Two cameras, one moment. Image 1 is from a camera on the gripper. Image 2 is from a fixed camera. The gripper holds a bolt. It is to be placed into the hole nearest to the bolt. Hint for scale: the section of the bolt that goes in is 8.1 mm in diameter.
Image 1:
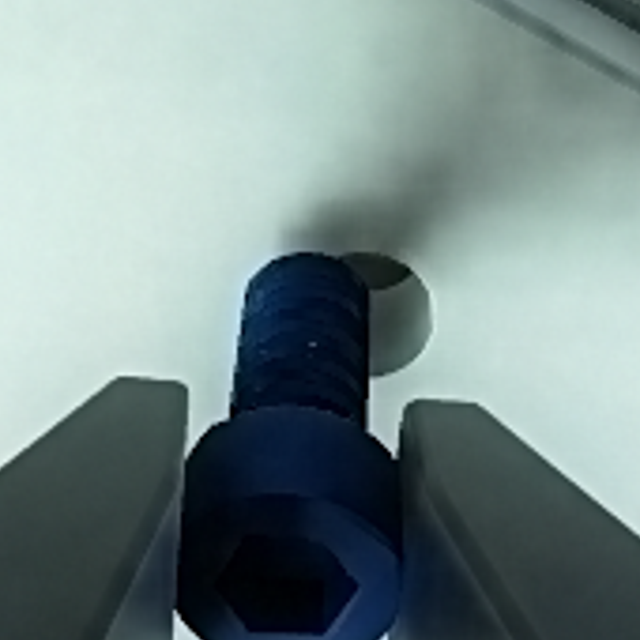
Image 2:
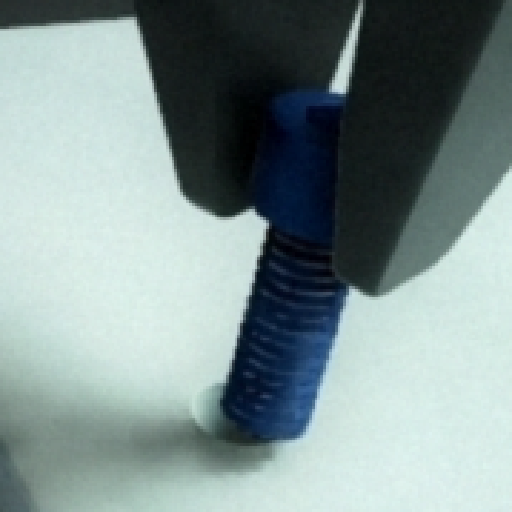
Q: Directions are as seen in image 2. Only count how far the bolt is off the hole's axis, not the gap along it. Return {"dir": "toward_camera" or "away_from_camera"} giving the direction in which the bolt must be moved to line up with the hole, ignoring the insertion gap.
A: {"dir": "away_from_camera"}
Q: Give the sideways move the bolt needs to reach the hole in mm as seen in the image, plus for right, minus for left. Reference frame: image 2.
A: -2.0 mm
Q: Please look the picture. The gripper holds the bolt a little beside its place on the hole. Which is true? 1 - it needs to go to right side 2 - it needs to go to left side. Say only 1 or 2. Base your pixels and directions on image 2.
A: 2
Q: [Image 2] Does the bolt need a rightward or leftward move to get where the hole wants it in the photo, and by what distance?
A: Leftward, 2.0 mm
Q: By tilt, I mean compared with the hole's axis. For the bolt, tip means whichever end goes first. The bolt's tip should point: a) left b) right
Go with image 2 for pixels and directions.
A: b
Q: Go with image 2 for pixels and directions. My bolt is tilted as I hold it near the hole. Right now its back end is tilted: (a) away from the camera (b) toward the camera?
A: a
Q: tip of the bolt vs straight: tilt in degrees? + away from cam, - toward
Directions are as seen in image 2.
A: -7°
